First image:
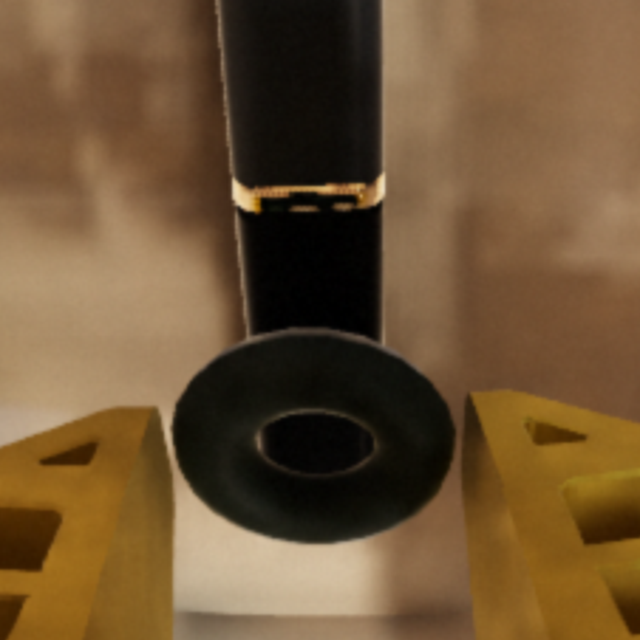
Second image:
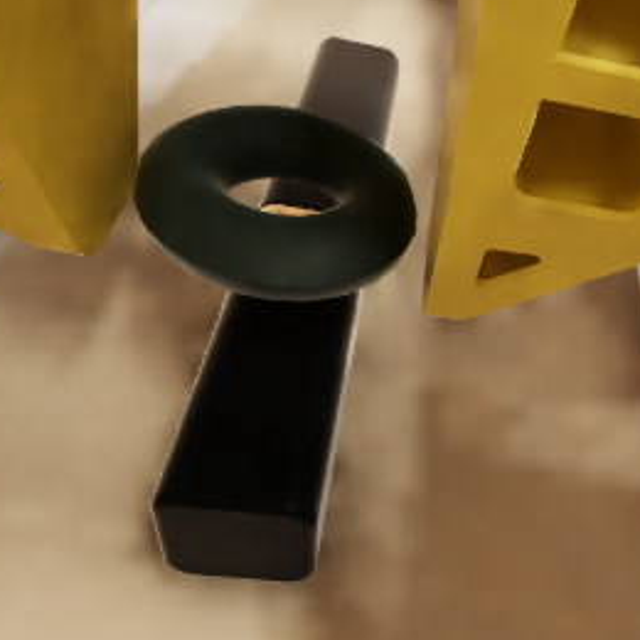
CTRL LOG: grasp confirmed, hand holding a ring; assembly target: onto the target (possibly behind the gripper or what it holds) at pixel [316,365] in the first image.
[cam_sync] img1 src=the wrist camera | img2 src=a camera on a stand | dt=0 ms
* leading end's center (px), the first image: [314, 421]
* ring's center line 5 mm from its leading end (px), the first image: [315, 458]
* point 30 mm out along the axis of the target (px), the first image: [322, 599]
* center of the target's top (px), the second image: [280, 328]
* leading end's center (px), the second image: [283, 225]
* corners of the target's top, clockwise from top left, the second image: [260, 199], [367, 218], [309, 512], [150, 496]
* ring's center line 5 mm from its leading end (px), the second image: [283, 181]
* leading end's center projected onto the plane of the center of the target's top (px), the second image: [283, 308]
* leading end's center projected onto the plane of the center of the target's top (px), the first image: [312, 343]
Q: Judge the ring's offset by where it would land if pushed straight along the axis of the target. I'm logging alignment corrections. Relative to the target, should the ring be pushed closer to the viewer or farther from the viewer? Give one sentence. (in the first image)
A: It should be pushed farther from the viewer.
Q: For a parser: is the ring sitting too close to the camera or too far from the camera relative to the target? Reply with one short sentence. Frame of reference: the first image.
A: It is too close to the camera.
